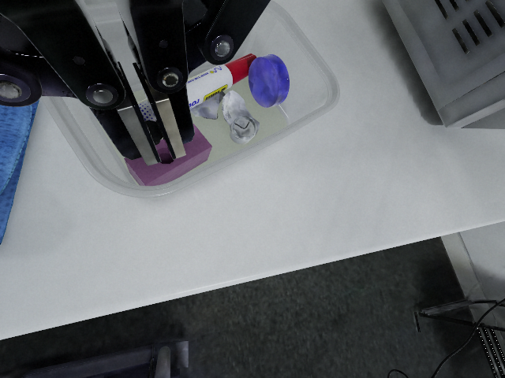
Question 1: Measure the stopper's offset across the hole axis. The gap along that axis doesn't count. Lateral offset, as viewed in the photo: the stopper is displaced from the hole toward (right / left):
Left
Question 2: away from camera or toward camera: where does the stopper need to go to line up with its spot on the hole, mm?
away from camera, 1 mm
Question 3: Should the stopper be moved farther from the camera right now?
Yes
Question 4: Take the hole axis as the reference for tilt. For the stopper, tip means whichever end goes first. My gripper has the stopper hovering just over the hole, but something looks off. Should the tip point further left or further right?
Further left.
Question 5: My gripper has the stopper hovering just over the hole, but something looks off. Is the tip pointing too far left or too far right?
Too far right.
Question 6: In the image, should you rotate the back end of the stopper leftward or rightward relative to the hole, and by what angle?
Rightward, 5°
